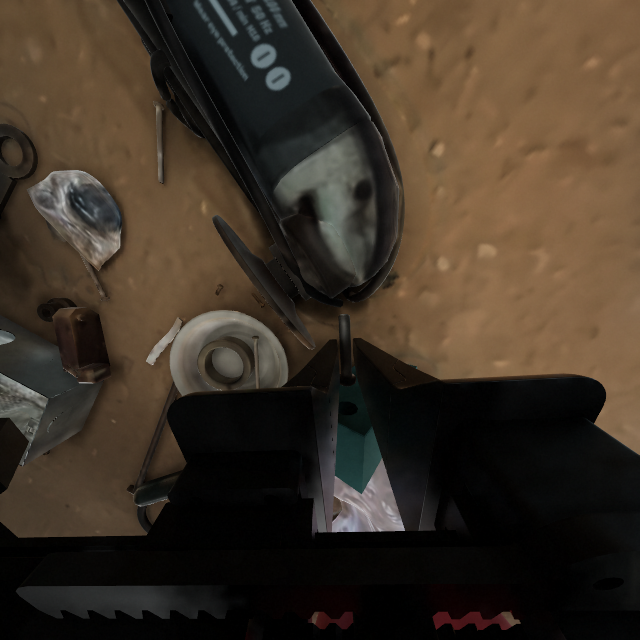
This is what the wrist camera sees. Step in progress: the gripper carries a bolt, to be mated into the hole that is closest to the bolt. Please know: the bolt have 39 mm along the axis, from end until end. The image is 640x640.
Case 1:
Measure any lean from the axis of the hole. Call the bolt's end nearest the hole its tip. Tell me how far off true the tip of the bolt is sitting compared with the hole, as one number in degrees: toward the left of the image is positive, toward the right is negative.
-4°
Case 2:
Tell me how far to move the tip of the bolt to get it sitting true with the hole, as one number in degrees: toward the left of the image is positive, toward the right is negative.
4°
